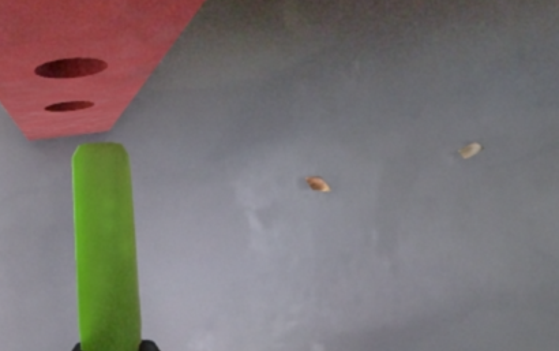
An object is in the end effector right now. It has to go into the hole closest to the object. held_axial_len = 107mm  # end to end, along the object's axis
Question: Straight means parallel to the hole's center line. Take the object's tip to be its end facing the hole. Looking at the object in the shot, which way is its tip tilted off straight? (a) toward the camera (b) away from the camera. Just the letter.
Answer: b
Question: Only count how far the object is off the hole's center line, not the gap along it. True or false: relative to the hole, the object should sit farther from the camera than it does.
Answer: True
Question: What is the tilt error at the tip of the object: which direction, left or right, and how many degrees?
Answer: Right, 5°
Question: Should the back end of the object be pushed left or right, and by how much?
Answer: Right, 5°
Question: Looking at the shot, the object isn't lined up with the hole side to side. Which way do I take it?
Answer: Left
